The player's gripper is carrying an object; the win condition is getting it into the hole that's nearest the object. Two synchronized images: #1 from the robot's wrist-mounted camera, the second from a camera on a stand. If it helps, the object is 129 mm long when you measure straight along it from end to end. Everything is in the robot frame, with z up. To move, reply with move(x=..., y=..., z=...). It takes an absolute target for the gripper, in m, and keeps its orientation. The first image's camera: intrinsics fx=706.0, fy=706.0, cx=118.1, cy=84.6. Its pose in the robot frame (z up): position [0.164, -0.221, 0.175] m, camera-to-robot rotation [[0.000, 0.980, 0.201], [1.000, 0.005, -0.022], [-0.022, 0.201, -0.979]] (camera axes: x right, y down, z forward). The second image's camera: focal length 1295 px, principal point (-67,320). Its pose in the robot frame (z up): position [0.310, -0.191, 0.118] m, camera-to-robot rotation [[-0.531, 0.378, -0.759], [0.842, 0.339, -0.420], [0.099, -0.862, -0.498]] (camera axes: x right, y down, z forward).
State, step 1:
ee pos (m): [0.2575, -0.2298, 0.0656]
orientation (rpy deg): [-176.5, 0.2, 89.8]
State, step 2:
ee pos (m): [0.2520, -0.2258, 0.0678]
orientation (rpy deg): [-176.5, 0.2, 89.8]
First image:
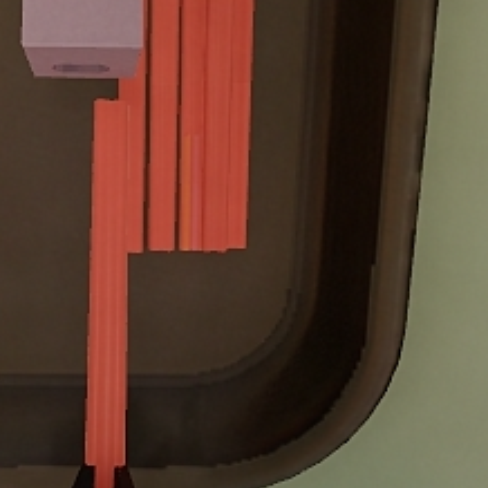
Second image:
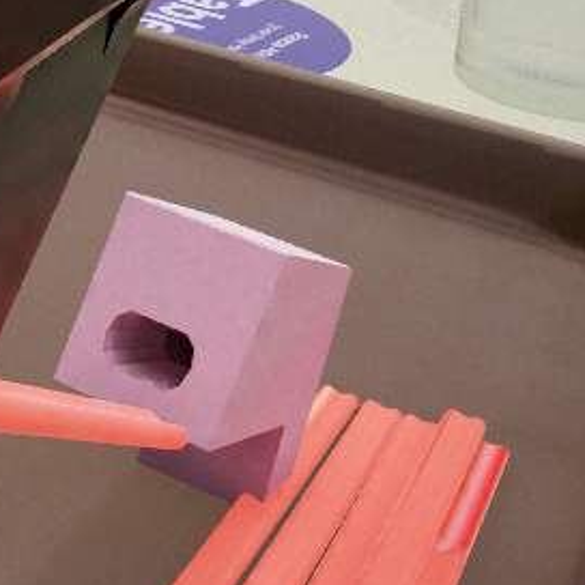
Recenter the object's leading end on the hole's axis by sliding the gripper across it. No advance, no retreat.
move(x=0.2492, y=-0.2314, z=0.0742)

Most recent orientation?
[-176.5, 0.2, 89.8]

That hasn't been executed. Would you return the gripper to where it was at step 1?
move(x=0.2575, y=-0.2298, z=0.0656)
